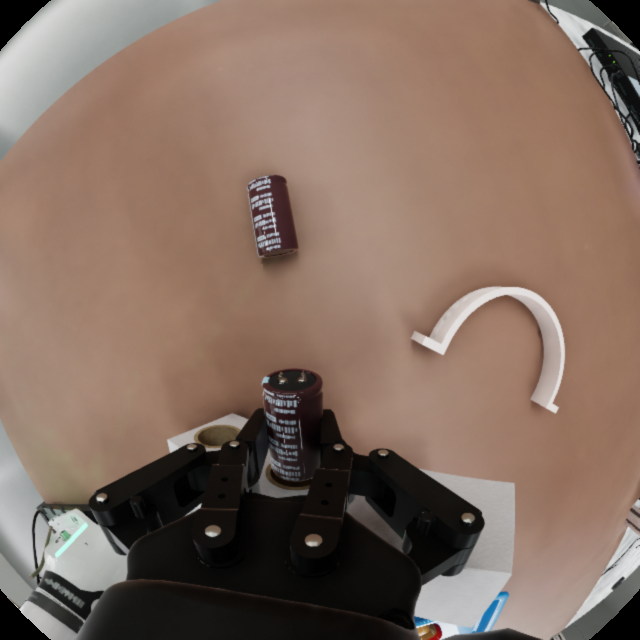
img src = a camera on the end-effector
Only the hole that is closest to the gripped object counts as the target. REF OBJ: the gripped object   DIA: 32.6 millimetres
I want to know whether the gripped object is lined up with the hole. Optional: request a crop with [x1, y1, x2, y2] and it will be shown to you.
[210, 320, 420, 530]
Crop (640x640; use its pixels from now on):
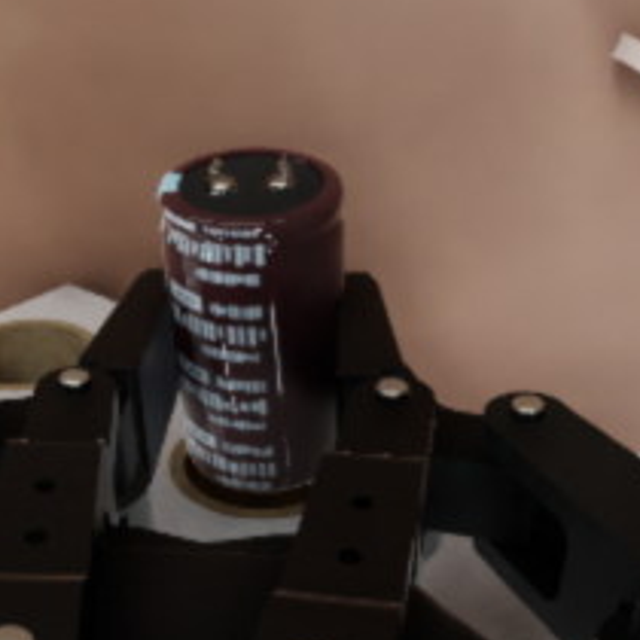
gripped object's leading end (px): (265, 440)
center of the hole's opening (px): (265, 460)
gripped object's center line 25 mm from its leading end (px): (259, 346)
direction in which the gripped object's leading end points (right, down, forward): [0.01, 0.97, 0.24]
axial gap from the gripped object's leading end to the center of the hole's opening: 5.2 mm
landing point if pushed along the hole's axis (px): (266, 460)
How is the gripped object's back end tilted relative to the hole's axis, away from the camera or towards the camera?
towards
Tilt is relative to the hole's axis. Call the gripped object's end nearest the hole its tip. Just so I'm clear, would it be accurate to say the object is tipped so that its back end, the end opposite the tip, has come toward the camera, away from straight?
Yes
